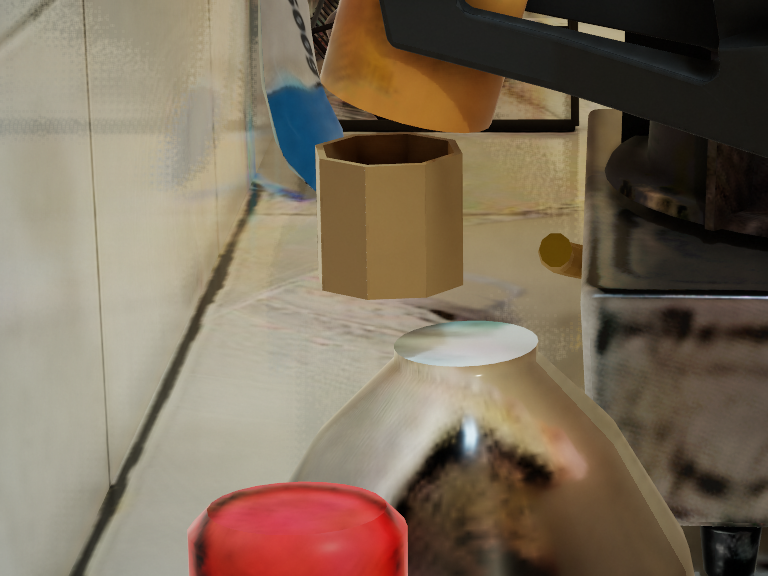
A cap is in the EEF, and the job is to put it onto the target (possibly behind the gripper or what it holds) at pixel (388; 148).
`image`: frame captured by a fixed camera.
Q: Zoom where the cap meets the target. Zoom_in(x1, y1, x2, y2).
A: zoom_in(190, 0, 540, 350)
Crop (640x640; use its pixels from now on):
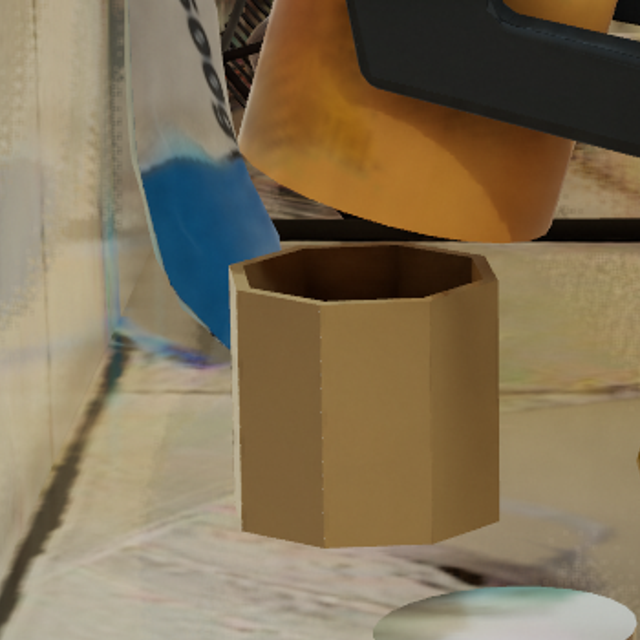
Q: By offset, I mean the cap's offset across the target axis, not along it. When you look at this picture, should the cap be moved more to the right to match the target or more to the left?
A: left
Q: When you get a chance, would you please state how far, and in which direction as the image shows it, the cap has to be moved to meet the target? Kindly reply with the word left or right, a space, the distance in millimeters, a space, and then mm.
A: left 3.5 mm
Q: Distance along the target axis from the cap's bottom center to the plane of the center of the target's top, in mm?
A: 7.6 mm
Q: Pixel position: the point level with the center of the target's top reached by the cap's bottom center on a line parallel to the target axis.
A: x=395, y=254
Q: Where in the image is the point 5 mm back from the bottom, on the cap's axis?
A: x=407, y=136
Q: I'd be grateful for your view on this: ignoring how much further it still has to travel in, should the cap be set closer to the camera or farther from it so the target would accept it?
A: closer
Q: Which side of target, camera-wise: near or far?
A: Far.
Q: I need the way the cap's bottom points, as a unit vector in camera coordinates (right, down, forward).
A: [-0.26, 0.90, 0.34]
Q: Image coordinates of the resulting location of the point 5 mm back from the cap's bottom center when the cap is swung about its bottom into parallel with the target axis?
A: x=394, y=134
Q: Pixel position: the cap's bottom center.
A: x=394, y=182
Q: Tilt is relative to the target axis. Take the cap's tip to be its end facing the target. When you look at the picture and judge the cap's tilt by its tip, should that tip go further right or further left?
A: The tip should go further right.
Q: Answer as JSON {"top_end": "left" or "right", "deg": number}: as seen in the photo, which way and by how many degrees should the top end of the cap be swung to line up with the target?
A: {"top_end": "left", "deg": 16}
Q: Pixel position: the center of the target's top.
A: x=362, y=272
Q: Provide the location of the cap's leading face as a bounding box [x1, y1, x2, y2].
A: [237, 123, 551, 243]
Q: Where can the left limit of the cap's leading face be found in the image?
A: x=235, y=140
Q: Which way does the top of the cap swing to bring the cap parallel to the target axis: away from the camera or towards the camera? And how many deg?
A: 4° away
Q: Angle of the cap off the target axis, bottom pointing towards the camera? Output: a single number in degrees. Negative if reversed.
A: -4
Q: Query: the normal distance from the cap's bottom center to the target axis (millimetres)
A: 8.8
